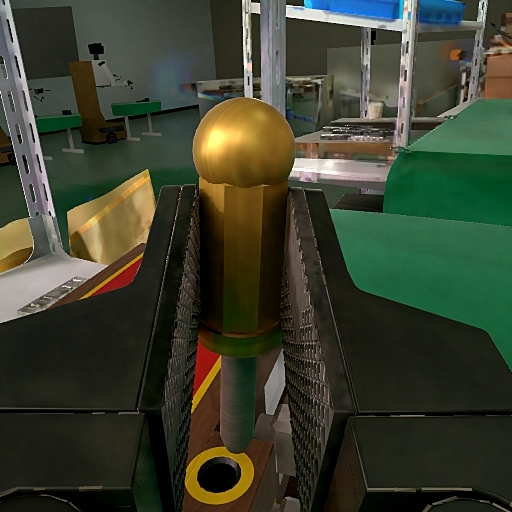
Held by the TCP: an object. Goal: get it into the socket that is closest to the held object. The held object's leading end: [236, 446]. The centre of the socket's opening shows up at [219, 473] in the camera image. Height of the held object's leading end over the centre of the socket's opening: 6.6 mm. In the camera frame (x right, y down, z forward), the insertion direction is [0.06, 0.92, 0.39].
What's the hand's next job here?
Swing the object's top 5° left, pivoting on its leading end. Move the object 3.7 mm left and 0.5 mm farther from the camera. Then slide it straight in.
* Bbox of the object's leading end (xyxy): [223, 435, 250, 457]
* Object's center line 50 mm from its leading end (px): [243, 173]
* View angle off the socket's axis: 42°
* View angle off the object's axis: 44°
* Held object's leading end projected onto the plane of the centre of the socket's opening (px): [239, 472]
